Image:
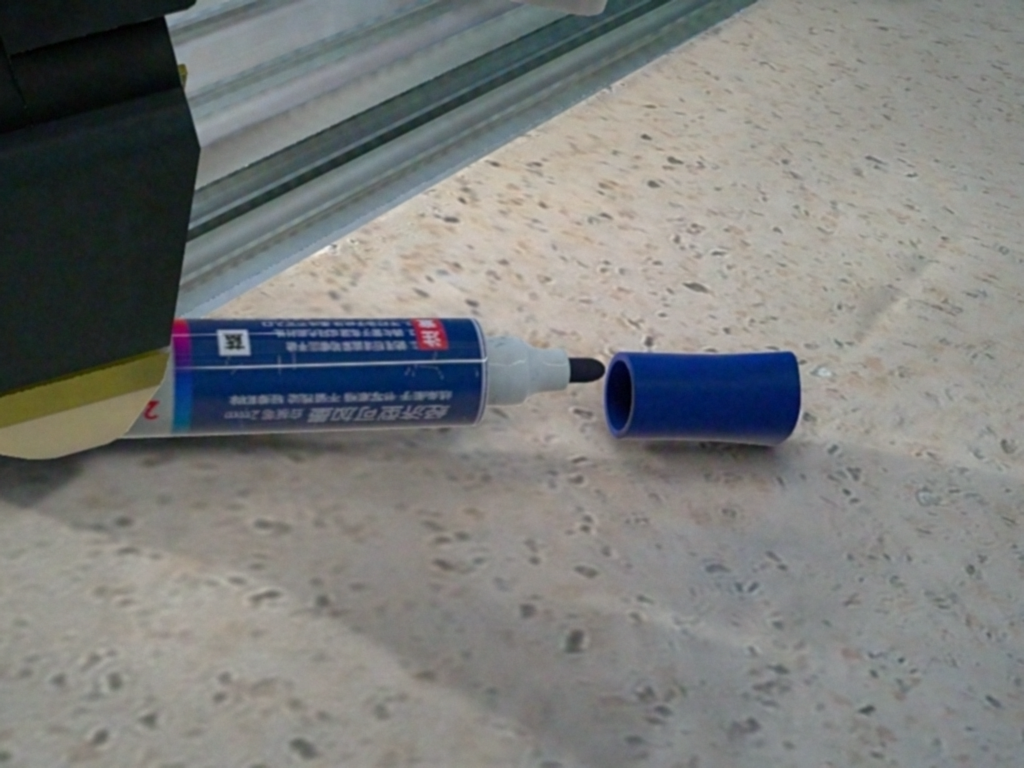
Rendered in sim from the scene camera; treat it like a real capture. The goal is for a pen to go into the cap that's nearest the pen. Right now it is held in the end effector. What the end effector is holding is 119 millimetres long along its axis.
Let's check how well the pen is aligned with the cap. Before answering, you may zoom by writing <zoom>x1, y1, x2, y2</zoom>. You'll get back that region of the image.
<zoom>460, 270, 720, 530</zoom>
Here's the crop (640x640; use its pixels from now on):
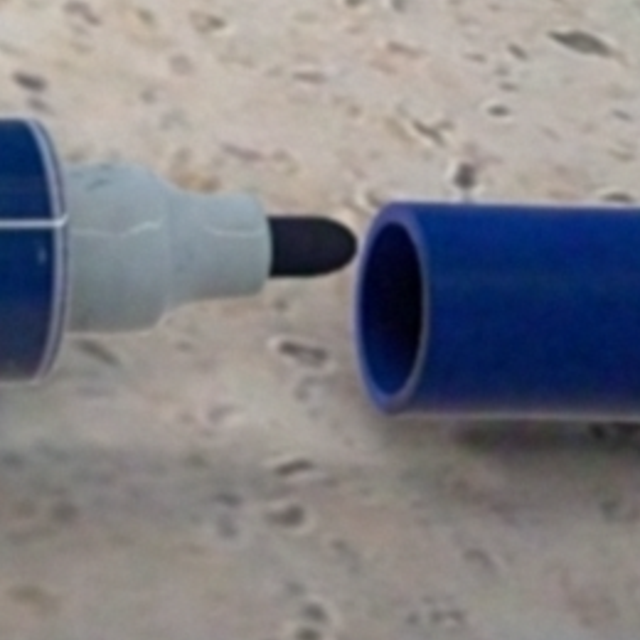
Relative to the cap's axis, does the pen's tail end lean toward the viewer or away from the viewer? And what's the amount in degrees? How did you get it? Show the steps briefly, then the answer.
Leading end at [357, 245]
20 mm back along its center line: [87, 250]
If it were straight, that would be at [88, 238]
The difference has a component of 1.3 px away from the viewer
At about 4.27 px/mm, that's 1.3 / 4.27 = 0.3 mm
Its tail end leans asin(0.3 / 20) = 1° that way, so its leading end points toward the viewer
Final answer: Away, 1 deg
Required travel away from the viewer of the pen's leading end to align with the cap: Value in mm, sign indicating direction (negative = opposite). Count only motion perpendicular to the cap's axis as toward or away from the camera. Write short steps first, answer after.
Leading end at [357, 245], cap at [390, 308]
Gap along the axis ≈ 3.6 mm
Pushed straight in, it lands at [404, 247]
Its miss has a component of 12.5 px toward the viewer
Scale that way ≈ 5.1 px/mm
Offset = 12.5 / 5.1 = 2.5 mm
Final answer: 2.5
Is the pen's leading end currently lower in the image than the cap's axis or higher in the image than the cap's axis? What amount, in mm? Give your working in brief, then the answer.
Leading end at [357, 245], cap at [390, 308]
Gap along the axis ≈ 3.6 mm
Pushed straight in, it lands at [404, 247]
Its miss has a component of 61.8 px toward the top of the picture
Scale that way ≈ 14.0 px/mm
Offset = 61.8 / 14.0 = 4.4 mm
Final answer: Higher, 4.4 mm
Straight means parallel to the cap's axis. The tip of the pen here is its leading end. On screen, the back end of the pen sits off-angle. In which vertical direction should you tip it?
Up
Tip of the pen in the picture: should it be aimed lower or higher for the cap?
lower
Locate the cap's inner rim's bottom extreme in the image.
[388, 395]
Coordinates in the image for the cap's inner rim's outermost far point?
[359, 307]
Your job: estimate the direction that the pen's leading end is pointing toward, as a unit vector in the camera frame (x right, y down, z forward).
[0.96, -0.02, 0.29]
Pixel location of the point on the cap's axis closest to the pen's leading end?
[344, 307]
